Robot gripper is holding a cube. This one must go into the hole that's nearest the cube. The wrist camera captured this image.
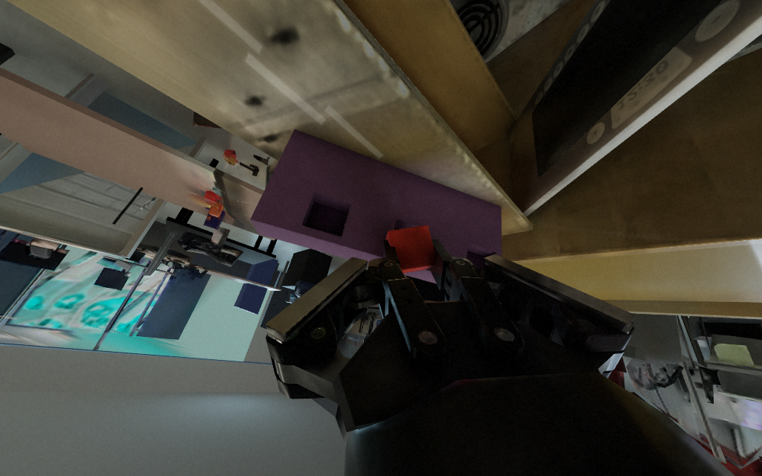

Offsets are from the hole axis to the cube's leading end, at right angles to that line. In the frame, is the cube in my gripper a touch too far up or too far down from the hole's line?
down
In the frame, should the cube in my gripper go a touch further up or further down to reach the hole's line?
up
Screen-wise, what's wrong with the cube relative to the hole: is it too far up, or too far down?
It's too far down on the screen.
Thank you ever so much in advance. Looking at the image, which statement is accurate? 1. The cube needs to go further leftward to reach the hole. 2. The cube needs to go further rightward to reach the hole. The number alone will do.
2
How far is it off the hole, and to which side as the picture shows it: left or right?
7.8 mm to the left
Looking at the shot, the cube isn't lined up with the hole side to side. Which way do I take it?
Right
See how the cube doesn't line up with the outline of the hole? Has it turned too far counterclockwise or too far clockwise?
counterclockwise
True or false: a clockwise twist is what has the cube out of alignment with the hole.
False
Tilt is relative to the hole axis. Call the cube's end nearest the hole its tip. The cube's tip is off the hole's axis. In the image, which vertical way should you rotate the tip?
Down
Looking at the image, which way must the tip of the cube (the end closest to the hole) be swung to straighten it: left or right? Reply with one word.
left
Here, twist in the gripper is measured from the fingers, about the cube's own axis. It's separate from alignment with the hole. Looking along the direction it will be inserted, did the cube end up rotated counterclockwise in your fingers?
Yes
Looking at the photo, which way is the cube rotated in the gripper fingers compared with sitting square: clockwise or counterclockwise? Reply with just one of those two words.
counterclockwise
